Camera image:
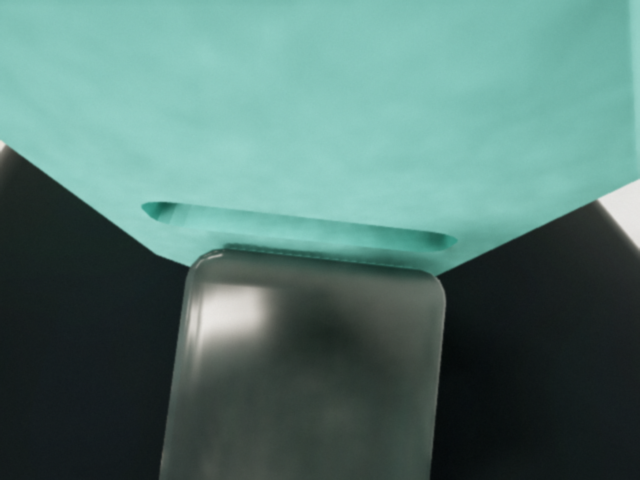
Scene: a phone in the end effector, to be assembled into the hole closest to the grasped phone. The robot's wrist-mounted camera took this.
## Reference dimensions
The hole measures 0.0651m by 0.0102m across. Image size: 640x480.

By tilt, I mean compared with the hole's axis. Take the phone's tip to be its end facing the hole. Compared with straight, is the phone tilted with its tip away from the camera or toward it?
It's tilted with its tip toward the camera.
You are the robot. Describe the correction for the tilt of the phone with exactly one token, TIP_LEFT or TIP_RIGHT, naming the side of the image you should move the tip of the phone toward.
TIP_LEFT
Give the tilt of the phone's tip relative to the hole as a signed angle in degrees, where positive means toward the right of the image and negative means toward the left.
+4°
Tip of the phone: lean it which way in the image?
Left
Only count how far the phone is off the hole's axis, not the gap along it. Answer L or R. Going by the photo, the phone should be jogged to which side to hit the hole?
L
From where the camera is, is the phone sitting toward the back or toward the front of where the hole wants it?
back
